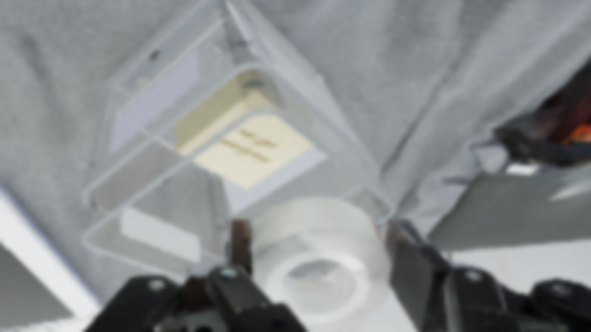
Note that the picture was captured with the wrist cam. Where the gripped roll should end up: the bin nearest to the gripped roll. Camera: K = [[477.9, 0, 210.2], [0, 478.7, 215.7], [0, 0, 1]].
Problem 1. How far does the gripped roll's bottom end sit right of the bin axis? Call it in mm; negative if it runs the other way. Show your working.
Leading end at (309, 252), bin at (243, 226)
Gap along the axis ≈ 18.9 mm
Pushed straight in, it lands at (297, 212)
Its miss has a component of 55.8 px right
Scale that way ≈ 2.44 px/mm
Offset = 55.8 / 2.44 = 22.9 mm
Final answer: 22.9

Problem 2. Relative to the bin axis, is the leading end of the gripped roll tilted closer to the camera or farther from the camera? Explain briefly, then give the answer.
If it were straight, the gripped roll would be seen about 64° from end-on
It's seen about 42° from end-on
Its back end leans 64 - 42 = 22° closer to the camera, so its leading end points farther from the camera
Final answer: Farther

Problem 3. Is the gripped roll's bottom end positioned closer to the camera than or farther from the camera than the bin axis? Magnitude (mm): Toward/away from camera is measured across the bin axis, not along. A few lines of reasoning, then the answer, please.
Leading end at (309, 252), bin at (243, 226)
Gap along the axis ≈ 18.9 mm
Pushed straight in, it lands at (297, 212)
Its miss has a component of 1.3 px closer to the camera
Scale that way ≈ 1.26 px/mm
Offset = 1.3 / 1.26 = 1.0 mm
Final answer: 1.0 mm closer

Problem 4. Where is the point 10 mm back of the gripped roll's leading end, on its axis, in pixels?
(313, 270)

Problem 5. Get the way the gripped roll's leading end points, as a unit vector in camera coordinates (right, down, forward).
[0.01, -0.60, 0.80]

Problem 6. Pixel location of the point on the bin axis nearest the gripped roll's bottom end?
(252, 267)

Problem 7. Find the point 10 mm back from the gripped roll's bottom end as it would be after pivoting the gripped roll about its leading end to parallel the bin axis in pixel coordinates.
(315, 276)
